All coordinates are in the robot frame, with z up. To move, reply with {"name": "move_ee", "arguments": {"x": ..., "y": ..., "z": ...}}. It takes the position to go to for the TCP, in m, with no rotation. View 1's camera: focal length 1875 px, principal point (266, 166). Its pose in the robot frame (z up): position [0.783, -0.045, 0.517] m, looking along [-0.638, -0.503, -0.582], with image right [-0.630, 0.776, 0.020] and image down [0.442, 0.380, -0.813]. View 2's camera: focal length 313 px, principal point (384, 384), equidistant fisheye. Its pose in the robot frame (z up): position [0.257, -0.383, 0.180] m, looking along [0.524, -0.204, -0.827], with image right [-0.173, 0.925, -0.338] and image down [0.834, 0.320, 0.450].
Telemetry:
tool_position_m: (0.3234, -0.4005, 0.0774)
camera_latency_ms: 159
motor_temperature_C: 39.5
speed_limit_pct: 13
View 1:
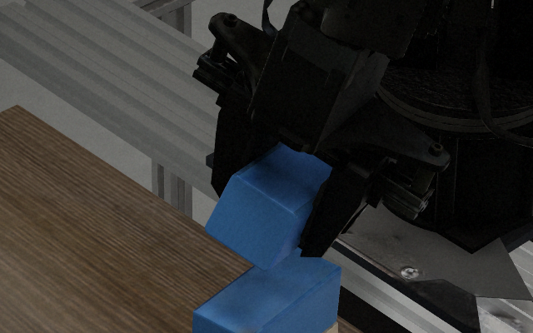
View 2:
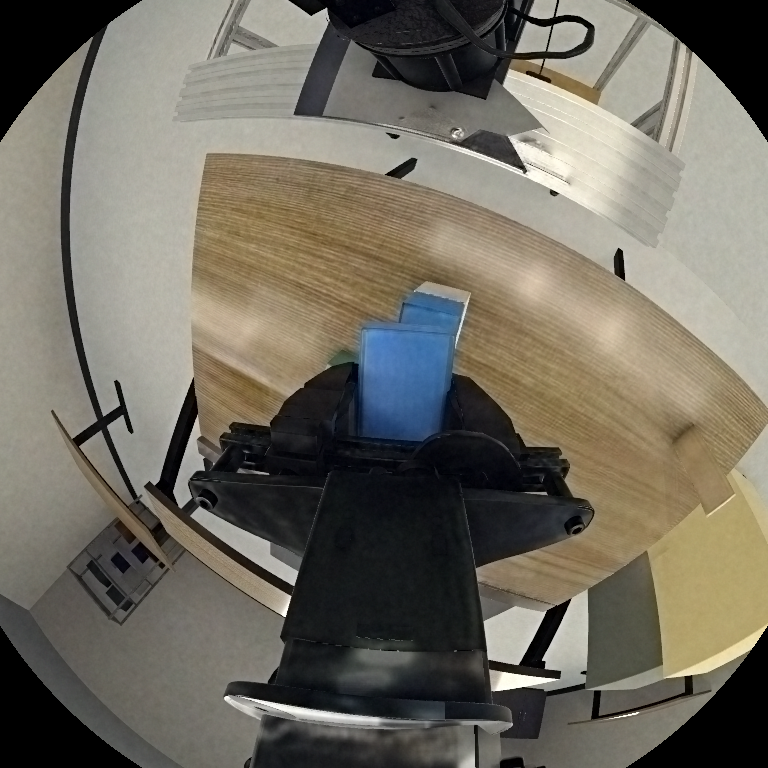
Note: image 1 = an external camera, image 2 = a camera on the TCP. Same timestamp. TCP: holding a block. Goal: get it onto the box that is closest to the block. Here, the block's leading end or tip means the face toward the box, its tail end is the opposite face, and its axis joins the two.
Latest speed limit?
13%
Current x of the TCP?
0.3234
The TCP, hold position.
{"name": "move_ee", "arguments": {"x": 0.3234, "y": -0.4005, "z": 0.0774}}
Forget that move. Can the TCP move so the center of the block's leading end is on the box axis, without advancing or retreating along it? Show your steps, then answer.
Now at (0.3234, -0.4005, 0.0774)
Move by (-0.0003, 0.0001, 0.0000)
x: 0.3234 - 0.0003 = 0.3231
y: -0.4005 + 0.0001 = -0.4004
z: 0.0774 + 0.0000 = 0.0774
Answer: {"name": "move_ee", "arguments": {"x": 0.3231, "y": -0.4004, "z": 0.0774}}
